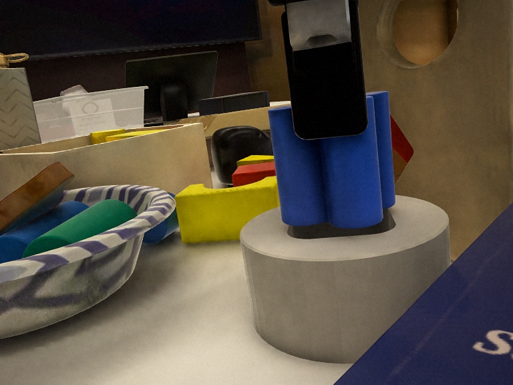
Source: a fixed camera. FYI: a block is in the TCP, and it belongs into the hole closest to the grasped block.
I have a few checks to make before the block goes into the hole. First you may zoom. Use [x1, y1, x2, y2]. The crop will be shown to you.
[190, 50, 410, 270]
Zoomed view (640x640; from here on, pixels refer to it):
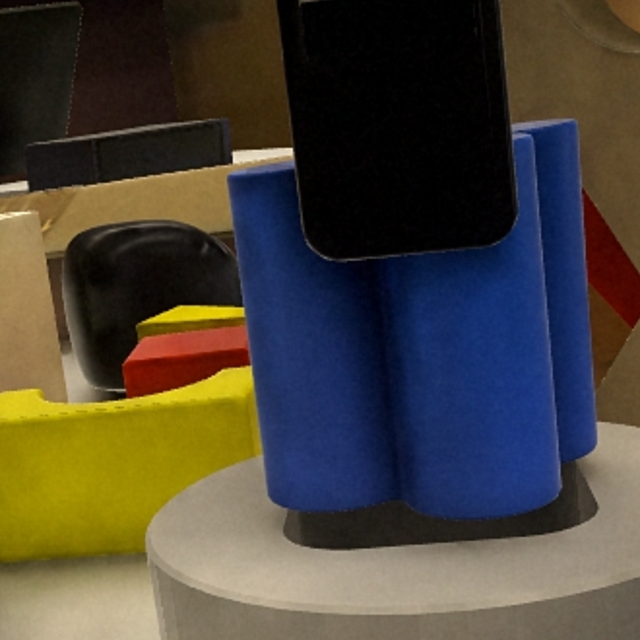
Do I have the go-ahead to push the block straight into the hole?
No. Turn the block 22° counterclockwise, as seen from its upper end. Then slide it straight in.
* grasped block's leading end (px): [434, 468]
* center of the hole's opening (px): [434, 494]
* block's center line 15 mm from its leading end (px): [422, 352]
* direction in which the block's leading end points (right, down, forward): [0.14, 0.96, 0.24]
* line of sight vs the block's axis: 72°
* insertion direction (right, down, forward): [0.14, 0.96, 0.23]
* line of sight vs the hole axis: 72°
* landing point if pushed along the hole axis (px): [437, 493]
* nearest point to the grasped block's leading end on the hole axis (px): [432, 469]
